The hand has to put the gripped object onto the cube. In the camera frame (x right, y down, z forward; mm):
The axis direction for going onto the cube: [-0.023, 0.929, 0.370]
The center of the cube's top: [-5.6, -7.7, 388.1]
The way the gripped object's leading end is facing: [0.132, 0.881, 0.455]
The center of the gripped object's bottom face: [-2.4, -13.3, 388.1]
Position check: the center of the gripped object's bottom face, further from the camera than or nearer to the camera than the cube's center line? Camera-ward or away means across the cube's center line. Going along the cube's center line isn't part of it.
Further
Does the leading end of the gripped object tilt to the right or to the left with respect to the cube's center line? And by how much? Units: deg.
Right, 9°
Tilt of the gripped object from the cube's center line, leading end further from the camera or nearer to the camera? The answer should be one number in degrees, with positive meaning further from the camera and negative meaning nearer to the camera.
6
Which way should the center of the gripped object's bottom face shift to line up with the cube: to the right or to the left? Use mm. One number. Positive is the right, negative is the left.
-3
